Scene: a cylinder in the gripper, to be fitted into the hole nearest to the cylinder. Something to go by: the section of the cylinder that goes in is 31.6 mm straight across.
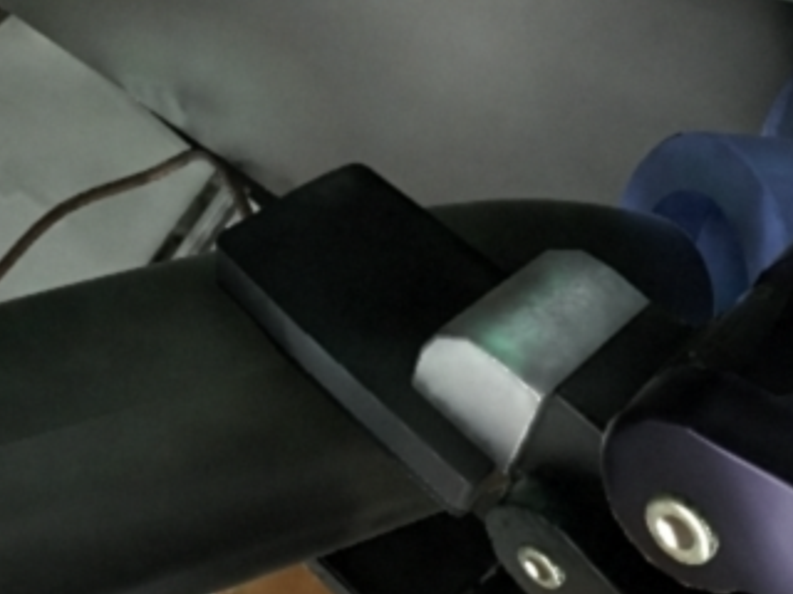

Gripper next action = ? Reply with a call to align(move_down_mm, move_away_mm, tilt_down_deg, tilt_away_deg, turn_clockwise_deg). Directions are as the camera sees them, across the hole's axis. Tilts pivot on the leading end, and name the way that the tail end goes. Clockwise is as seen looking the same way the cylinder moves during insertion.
align(0.1, -0.4, -9, 8, 0)
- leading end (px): (664, 290)
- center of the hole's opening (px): (685, 290)
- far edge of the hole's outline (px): (633, 293)
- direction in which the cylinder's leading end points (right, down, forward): [0.80, -0.25, 0.54]
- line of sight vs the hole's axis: 55.2 degrees
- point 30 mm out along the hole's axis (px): (512, 301)
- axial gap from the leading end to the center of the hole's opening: 0.0038 m
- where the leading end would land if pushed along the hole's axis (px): (684, 289)
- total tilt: 11.7 degrees
